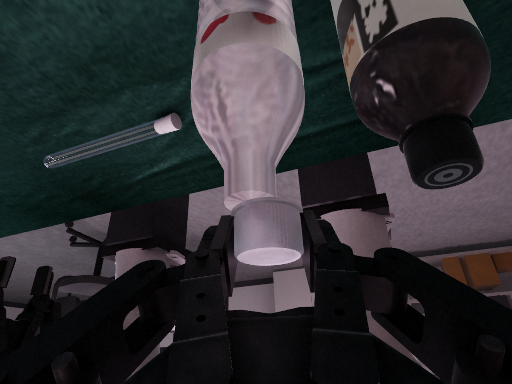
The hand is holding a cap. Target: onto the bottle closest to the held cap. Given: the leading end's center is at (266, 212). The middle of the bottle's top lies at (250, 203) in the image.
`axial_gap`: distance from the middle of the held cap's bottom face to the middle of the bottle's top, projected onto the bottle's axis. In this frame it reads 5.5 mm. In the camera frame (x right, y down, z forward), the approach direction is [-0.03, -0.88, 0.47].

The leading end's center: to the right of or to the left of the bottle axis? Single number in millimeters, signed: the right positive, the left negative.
7.8
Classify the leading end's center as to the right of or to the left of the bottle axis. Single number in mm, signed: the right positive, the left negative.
7.8
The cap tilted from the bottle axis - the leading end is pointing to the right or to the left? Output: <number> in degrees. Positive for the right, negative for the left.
0
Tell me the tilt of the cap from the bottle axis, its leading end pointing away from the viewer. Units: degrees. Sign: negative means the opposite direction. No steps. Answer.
0
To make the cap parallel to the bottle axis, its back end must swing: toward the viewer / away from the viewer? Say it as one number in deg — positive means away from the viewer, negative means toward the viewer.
0
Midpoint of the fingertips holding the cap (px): (268, 236)
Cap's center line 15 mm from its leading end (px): (268, 242)
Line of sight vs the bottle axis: 64°
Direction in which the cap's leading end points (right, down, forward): [-0.03, -0.88, 0.46]
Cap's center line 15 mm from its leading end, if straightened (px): (268, 242)
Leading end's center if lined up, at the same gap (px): (250, 213)
